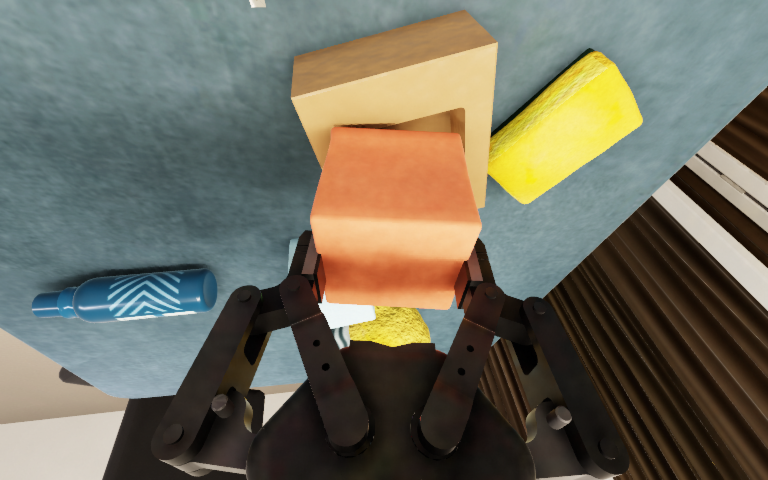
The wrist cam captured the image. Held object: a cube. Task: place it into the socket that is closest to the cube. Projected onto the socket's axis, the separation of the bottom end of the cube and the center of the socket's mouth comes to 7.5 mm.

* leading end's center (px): [392, 179]
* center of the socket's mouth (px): [408, 173]
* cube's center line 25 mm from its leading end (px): [391, 207]
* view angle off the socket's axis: 40 degrees
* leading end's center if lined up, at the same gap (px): [411, 181]
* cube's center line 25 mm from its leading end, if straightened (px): [399, 207]
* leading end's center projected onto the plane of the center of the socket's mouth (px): [390, 171]
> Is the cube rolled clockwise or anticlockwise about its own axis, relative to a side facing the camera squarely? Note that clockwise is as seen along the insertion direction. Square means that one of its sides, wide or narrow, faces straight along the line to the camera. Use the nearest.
clockwise
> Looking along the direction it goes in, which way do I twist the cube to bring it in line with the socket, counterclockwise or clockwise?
Twist it 13° counterclockwise.
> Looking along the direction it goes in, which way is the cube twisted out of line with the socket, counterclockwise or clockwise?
It's twisted 13° clockwise out of line.
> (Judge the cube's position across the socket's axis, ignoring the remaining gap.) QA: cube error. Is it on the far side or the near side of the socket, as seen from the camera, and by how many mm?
Near side, 5.8 mm
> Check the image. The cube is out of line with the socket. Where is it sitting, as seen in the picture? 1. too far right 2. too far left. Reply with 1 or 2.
2
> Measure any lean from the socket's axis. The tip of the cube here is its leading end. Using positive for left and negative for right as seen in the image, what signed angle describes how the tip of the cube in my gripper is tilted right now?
-9°
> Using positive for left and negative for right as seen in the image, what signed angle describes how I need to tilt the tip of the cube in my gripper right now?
9°
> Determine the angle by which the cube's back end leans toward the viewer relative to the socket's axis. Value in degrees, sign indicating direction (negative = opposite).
3
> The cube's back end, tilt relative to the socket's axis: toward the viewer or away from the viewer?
toward
